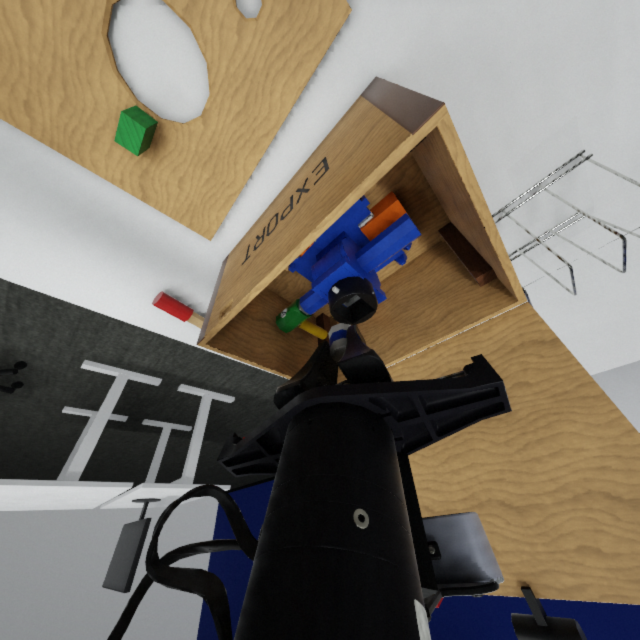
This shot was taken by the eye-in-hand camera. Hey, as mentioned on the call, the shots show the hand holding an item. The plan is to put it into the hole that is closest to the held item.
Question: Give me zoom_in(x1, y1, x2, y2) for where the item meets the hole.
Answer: zoom_in(280, 270, 410, 400)
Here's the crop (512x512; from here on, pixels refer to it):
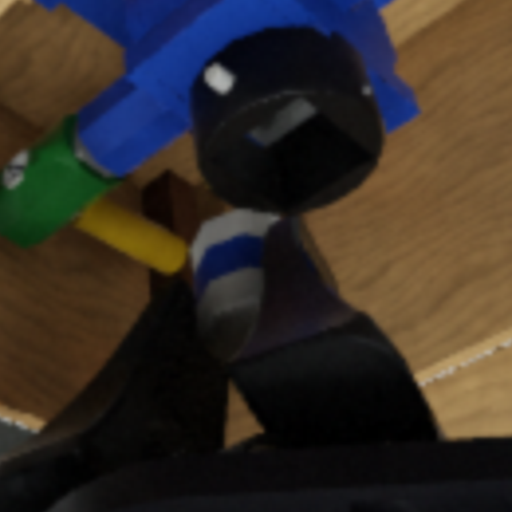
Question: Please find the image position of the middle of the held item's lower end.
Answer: (240, 238)
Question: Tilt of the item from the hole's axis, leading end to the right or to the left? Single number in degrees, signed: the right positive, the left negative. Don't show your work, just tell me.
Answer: 1
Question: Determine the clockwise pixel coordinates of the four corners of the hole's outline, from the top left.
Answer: (208, 160), (300, 96), (376, 156), (285, 213)
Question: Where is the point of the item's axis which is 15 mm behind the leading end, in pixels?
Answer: (247, 286)
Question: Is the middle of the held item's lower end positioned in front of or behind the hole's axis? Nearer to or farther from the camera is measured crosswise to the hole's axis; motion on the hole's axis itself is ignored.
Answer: behind
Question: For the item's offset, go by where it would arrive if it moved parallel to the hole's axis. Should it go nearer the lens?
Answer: Yes
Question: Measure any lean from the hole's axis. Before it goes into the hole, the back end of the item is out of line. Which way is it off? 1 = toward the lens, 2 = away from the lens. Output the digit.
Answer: 1
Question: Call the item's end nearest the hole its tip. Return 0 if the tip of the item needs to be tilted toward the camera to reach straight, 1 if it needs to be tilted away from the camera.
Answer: 0
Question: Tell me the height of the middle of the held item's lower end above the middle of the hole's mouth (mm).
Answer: 18.2 mm
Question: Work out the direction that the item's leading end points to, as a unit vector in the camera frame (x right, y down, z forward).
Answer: [-0.03, -0.68, 0.74]
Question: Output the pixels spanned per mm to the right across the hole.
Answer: 4.2
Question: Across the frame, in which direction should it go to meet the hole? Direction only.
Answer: right
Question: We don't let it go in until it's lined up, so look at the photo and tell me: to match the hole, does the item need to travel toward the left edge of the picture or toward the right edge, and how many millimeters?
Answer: Toward the right edge, 15.8 mm
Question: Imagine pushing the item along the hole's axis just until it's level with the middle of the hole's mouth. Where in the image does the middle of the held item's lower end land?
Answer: (231, 181)
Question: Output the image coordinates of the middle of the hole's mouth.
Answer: (292, 158)
